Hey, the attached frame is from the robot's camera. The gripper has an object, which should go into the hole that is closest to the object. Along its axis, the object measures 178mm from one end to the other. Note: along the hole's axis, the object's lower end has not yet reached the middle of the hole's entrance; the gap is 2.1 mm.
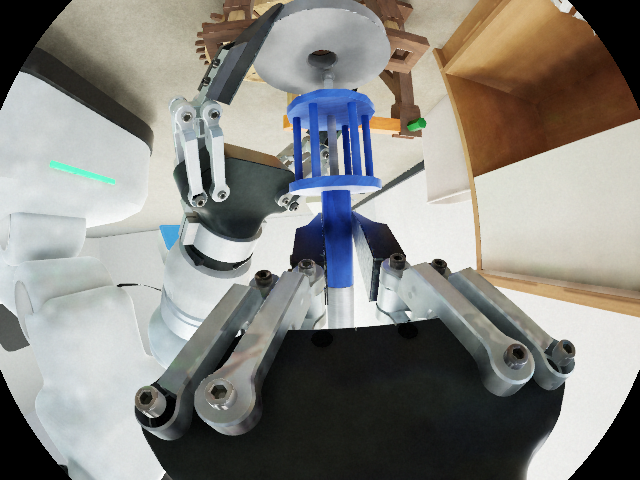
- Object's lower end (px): [327, 71]
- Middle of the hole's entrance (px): [322, 60]
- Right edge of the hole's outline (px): [337, 58]
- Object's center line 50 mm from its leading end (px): [332, 145]
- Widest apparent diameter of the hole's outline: 30 px
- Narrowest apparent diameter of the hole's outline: 19 px
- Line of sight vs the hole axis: 47°
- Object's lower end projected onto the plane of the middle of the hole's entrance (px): [327, 69]
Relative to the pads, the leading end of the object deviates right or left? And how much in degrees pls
0°
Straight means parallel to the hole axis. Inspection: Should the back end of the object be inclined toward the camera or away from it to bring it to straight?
The back end should be inclined 6° toward the camera.
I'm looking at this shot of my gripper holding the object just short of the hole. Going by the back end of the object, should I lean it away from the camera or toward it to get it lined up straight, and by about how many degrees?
Toward the camera, 6°
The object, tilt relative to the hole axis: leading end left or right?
Right
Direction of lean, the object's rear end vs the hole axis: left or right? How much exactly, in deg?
Left, 2°
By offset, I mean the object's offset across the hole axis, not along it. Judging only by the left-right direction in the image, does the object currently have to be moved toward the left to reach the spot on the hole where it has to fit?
Yes
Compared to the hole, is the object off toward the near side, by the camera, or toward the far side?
Toward the far side, 9.4 mm.
